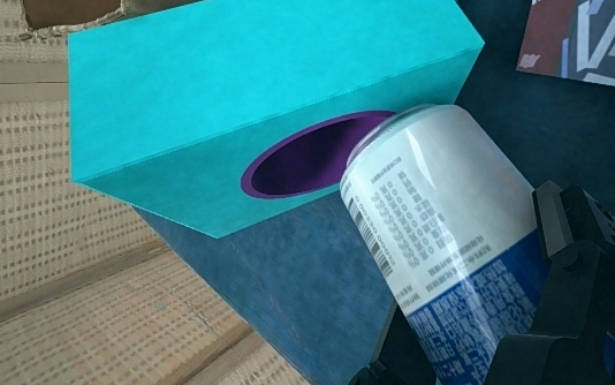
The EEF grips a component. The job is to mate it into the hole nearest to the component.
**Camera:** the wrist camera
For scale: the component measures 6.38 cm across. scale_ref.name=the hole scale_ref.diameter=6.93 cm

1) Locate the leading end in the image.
[394, 141]

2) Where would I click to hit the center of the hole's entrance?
[330, 159]

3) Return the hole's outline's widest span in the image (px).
159

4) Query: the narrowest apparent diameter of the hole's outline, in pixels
55

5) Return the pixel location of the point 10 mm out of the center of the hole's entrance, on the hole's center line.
[338, 179]

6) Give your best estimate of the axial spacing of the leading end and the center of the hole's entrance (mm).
6

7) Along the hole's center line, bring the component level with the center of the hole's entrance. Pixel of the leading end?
[389, 130]

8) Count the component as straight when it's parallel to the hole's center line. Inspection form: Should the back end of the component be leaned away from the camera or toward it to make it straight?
The back end should be leaned 4° away from the camera.

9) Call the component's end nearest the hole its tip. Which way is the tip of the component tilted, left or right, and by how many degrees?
Left, 7 degrees

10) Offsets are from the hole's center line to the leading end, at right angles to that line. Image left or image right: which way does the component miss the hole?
Image right

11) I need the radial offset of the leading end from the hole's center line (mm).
30
